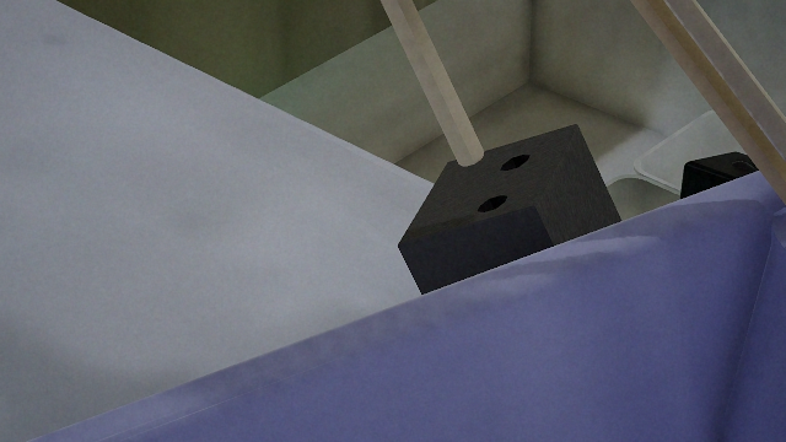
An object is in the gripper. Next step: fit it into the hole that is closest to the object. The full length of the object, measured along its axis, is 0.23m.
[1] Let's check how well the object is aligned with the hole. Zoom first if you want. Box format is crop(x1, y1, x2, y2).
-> crop(380, 50, 570, 240)
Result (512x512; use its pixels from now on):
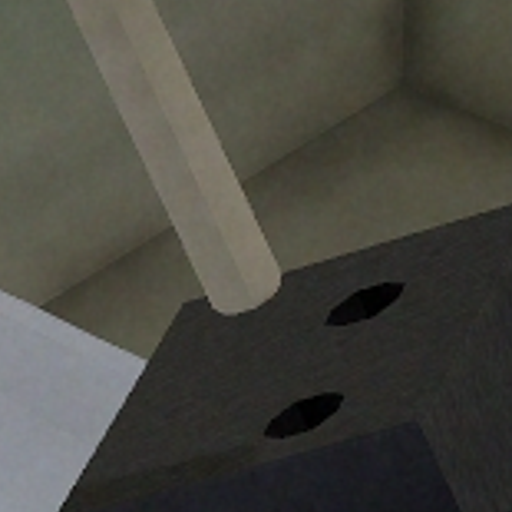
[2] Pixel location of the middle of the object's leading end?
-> (251, 301)
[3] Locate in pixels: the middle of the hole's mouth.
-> (304, 415)
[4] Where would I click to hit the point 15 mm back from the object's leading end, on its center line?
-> (176, 142)
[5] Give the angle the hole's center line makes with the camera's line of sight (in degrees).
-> 69 degrees
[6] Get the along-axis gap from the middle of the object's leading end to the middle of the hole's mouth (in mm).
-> 13 mm
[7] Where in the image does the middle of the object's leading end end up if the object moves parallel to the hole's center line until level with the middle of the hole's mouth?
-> (315, 434)
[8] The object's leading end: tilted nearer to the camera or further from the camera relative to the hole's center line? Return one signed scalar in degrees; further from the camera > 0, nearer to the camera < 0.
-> -4
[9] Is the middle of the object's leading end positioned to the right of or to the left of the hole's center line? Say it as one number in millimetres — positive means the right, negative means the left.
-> 0
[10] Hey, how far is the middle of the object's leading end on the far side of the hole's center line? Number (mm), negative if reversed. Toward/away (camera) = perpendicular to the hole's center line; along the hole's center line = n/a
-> -5
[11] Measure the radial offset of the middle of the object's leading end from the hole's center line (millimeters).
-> 5 mm
